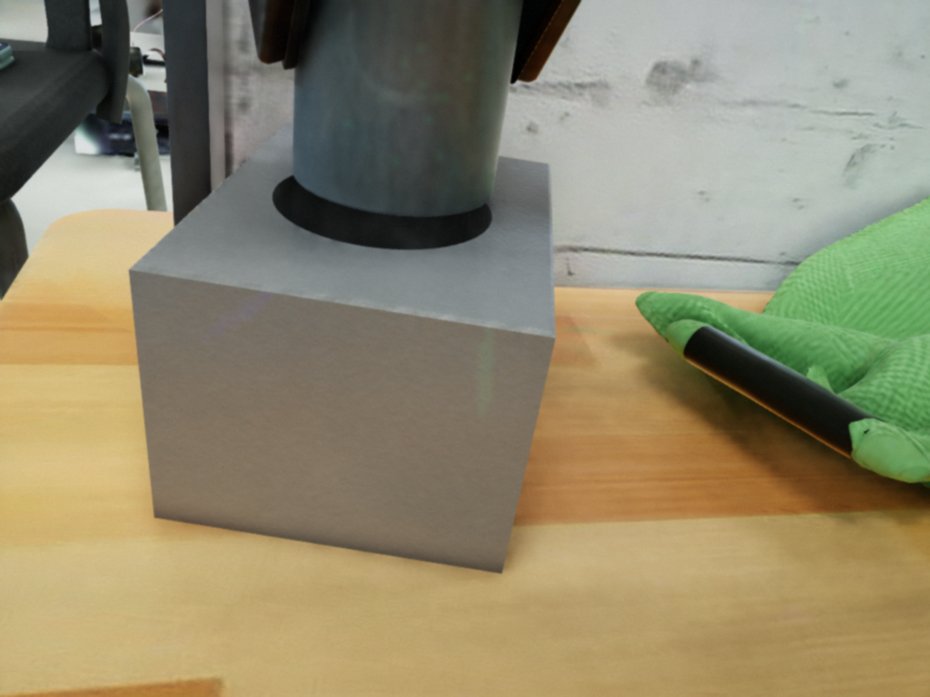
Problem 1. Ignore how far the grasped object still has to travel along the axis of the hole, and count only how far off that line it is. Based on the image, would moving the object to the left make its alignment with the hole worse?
No
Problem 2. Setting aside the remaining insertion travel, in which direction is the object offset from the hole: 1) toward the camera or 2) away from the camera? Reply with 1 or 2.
2
